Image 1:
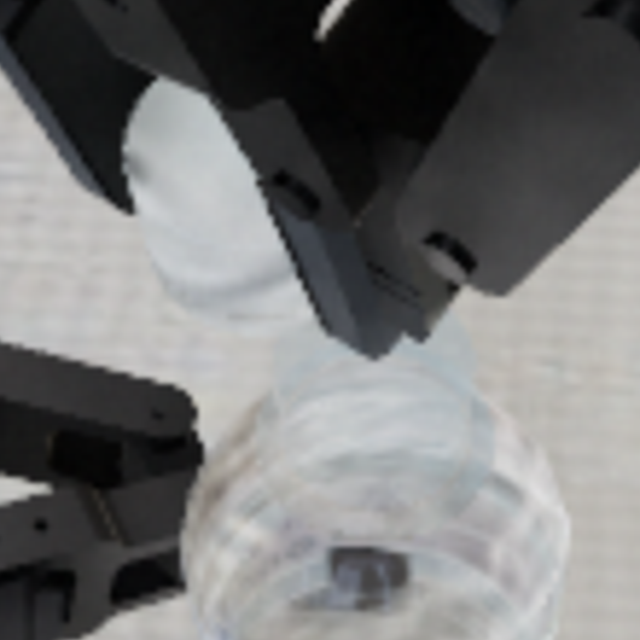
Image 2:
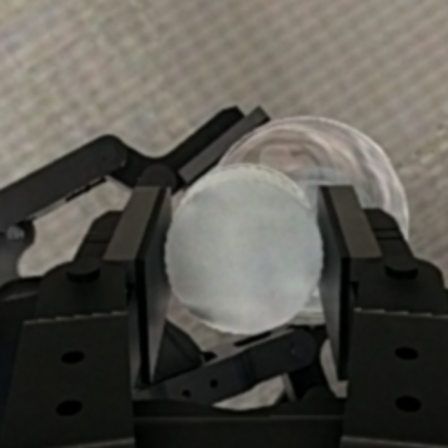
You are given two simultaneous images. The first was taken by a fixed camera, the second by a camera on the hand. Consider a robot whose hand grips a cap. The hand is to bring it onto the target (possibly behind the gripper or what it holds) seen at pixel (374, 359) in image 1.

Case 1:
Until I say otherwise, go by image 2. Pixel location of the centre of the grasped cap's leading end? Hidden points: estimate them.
x=244, y=237

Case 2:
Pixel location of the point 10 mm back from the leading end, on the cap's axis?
x=243, y=249

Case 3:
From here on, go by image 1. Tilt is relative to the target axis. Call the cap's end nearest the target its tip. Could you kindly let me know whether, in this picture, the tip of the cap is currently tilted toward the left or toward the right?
The tip is tilted toward the right.

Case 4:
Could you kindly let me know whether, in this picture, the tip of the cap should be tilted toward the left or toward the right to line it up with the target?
The tip should be tilted toward the left.

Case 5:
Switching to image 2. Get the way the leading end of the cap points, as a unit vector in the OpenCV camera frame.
[0.01, -0.09, 1.00]

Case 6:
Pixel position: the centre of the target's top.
x=319, y=240

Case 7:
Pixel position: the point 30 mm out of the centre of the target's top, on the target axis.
x=335, y=263

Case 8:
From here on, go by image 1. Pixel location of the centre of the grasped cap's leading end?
x=274, y=227

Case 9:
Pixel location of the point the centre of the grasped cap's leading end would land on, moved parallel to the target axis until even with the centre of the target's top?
x=279, y=284

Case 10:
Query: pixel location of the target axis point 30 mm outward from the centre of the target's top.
x=372, y=183

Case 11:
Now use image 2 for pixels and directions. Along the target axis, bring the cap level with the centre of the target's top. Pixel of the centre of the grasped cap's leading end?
x=244, y=231

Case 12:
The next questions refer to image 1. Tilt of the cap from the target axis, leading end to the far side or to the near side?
far side

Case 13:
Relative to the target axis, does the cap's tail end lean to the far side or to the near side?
near side

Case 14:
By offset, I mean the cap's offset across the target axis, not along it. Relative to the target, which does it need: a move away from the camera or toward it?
toward
